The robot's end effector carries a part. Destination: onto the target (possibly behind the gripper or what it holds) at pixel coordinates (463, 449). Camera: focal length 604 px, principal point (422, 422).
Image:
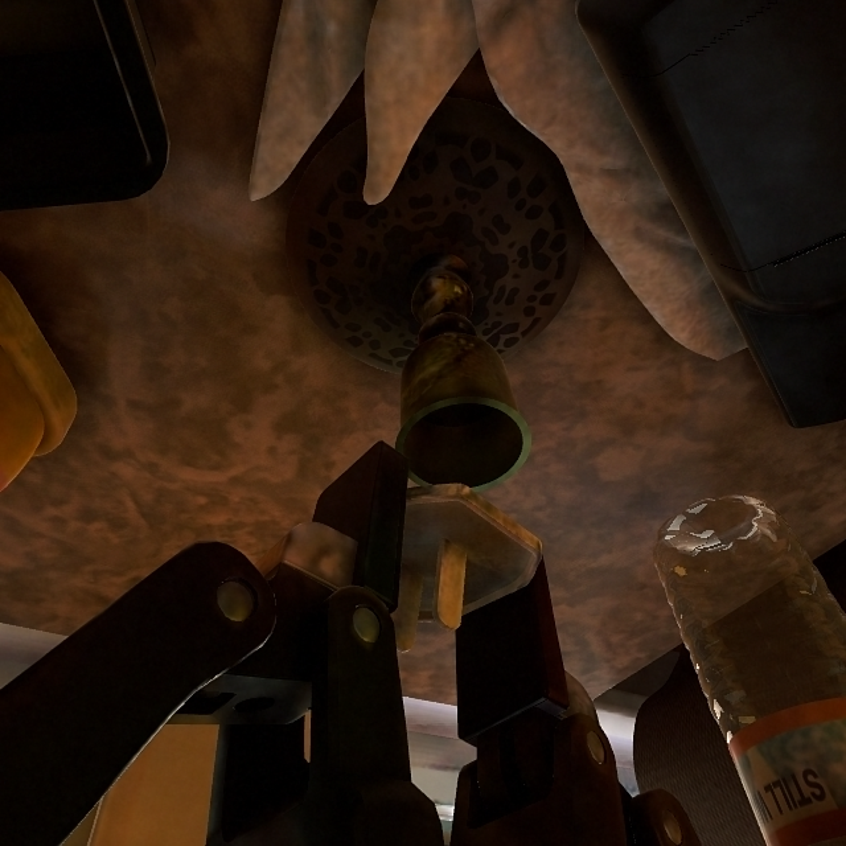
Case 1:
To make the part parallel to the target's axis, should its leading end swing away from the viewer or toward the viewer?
toward

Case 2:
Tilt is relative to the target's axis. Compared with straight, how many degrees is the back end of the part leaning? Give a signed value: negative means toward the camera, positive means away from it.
-2°

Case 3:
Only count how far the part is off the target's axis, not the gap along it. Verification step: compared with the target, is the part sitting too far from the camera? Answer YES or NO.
YES

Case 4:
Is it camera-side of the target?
No.

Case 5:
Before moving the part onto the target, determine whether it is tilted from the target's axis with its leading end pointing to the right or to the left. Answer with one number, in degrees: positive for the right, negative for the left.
9

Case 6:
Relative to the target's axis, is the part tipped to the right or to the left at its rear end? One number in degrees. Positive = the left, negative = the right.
9

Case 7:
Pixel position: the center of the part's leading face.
(432, 552)

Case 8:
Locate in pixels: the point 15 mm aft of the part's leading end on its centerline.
(423, 618)

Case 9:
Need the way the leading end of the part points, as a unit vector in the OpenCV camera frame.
[0.11, -0.66, 0.75]

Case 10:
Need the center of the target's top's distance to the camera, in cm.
13.0 cm

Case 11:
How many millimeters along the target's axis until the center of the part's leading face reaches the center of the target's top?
18.8 mm

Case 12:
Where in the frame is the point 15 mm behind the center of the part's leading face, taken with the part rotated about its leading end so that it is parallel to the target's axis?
(437, 620)

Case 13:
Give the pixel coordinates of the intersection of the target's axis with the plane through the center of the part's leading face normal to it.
(472, 518)

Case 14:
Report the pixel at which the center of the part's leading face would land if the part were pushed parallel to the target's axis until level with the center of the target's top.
(426, 483)
